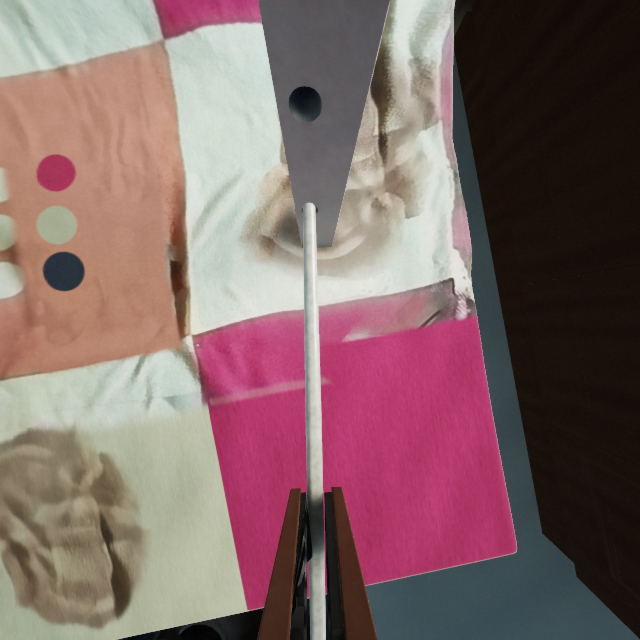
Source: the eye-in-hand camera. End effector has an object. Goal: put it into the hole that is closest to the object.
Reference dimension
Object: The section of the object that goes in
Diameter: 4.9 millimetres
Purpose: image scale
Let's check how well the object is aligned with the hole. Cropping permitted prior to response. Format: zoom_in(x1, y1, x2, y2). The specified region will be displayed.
zoom_in(180, 50, 430, 300)
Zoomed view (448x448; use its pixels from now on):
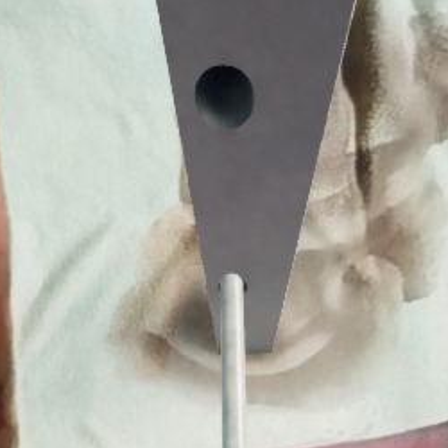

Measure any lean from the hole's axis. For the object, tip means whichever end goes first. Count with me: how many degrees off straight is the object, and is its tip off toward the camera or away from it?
5 degrees, toward the camera.

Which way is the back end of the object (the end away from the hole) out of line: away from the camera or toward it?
Away from the camera

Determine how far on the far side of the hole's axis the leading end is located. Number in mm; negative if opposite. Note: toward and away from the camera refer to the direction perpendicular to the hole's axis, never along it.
9.2

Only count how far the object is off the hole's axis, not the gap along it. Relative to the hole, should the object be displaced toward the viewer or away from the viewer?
Toward the viewer
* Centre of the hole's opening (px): (224, 99)
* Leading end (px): (231, 277)
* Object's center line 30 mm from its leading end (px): (234, 426)
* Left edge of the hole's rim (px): (194, 99)
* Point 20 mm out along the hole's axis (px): (228, 212)
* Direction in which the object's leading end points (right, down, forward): [-0.02, -1.00, -0.08]
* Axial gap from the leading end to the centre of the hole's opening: 26.2 mm
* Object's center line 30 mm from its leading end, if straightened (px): (236, 425)
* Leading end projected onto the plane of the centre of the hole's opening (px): (226, 148)
